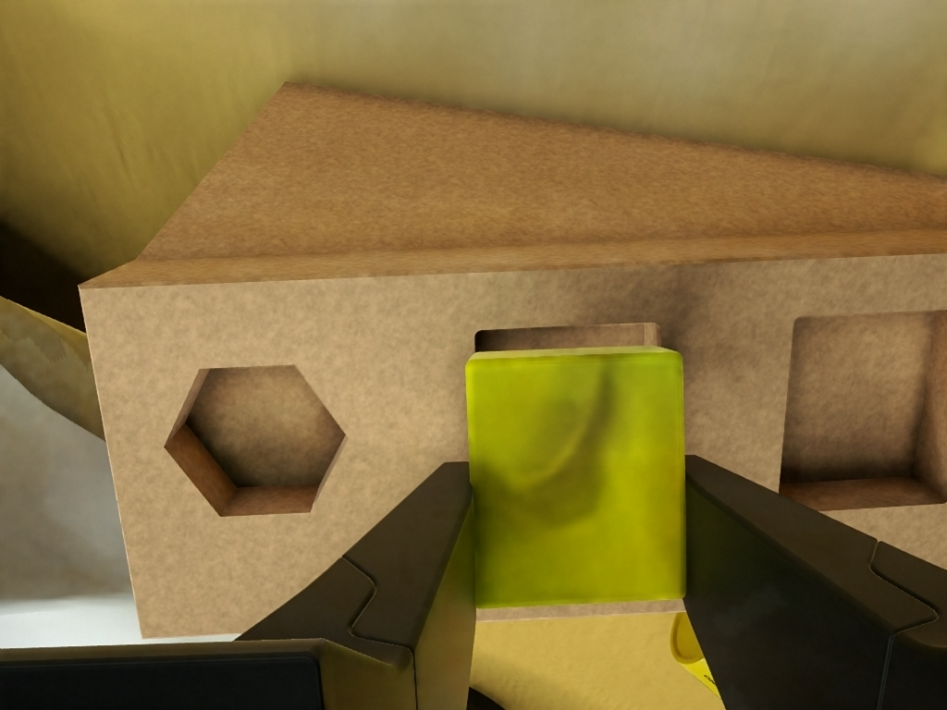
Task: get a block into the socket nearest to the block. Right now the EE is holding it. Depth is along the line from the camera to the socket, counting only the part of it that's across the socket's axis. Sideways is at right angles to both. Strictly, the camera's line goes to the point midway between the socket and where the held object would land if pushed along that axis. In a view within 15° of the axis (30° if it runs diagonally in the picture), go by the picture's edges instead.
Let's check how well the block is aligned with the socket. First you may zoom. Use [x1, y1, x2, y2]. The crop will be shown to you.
[410, 240, 760, 590]
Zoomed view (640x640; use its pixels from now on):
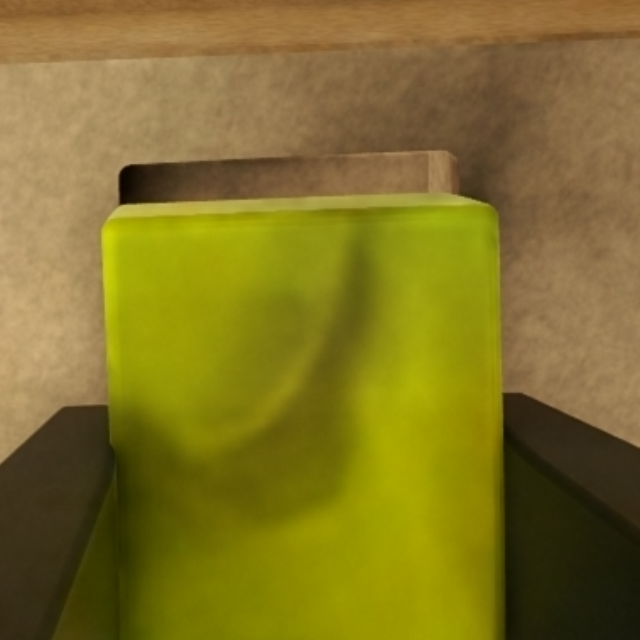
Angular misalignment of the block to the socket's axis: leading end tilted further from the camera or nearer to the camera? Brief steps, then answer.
If it were straight, the block would be seen about 25° from end-on
It's seen about 14° from end-on
Its rear end leans 25 - 14 = 11° nearer to the camera, so its leading end points further from the camera
=> Further
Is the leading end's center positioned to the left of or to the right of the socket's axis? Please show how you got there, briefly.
Leading end at (285, 395), socket at (288, 344)
Gap along the axis ≈ 9.9 mm
Pushed straight in, it lands at (269, 349)
Its miss has a component of 19.9 px to the left
Scale that way ≈ 11.55 px/mm
Offset = 19.9 / 11.55 = 1.7 mm
=> Left
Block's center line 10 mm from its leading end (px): (301, 426)
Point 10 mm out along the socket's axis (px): (306, 391)
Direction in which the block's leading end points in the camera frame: [0.00, -0.10, 1.00]
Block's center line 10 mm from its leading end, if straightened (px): (305, 450)
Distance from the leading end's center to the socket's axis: 1.7 mm
